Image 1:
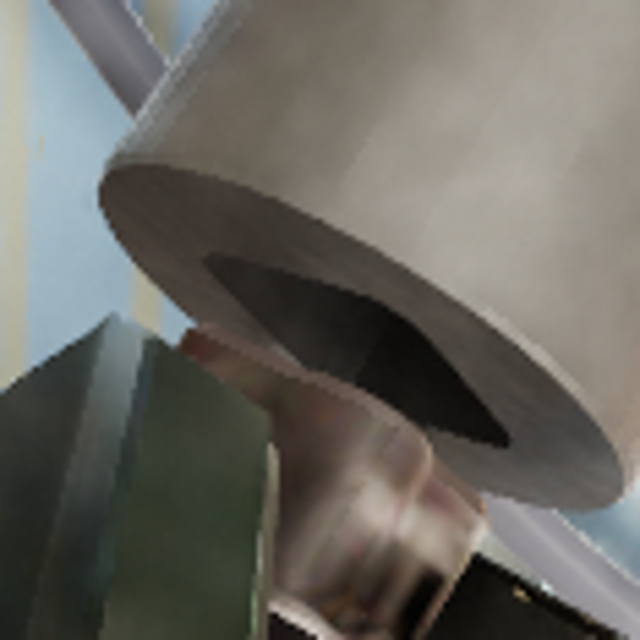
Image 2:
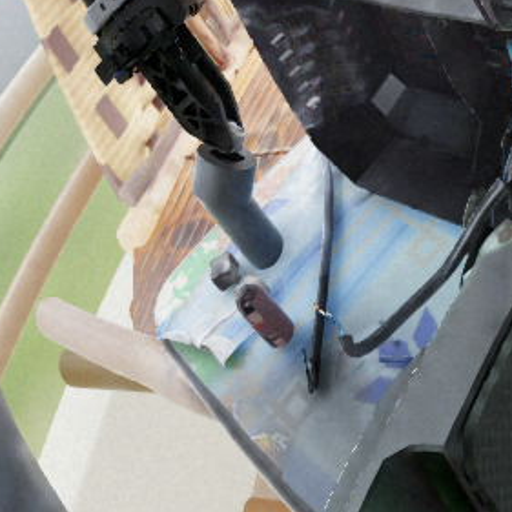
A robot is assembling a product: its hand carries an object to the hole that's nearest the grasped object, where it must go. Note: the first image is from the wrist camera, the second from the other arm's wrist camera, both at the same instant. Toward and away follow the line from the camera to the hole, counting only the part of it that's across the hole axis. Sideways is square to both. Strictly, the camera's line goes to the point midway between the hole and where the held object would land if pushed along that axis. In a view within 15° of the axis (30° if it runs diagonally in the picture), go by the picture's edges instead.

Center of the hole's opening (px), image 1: (357, 352)
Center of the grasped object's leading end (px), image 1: (346, 416)
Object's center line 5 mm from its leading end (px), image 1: (305, 482)
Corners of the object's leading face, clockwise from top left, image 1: (172, 301), (401, 403), (512, 525), (302, 427)
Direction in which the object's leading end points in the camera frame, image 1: [0.51, -0.84, 0.19]
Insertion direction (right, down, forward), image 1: [0.48, -0.84, 0.25]
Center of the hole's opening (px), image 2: (227, 155)
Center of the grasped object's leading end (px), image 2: (224, 146)
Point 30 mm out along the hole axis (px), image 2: (235, 106)
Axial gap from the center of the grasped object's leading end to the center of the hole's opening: 4.7 mm
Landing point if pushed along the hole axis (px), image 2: (223, 153)
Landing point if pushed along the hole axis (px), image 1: (383, 355)
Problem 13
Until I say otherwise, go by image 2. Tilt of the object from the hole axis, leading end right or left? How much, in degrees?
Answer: Left, 4°
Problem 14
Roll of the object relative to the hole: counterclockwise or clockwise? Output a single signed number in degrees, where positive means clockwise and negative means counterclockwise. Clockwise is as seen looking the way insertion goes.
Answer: +6
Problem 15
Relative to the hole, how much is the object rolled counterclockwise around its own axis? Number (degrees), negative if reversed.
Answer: -6
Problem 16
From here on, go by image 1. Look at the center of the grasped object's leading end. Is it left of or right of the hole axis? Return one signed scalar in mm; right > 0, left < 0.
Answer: +1.5
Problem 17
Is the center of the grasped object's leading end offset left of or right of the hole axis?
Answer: Right
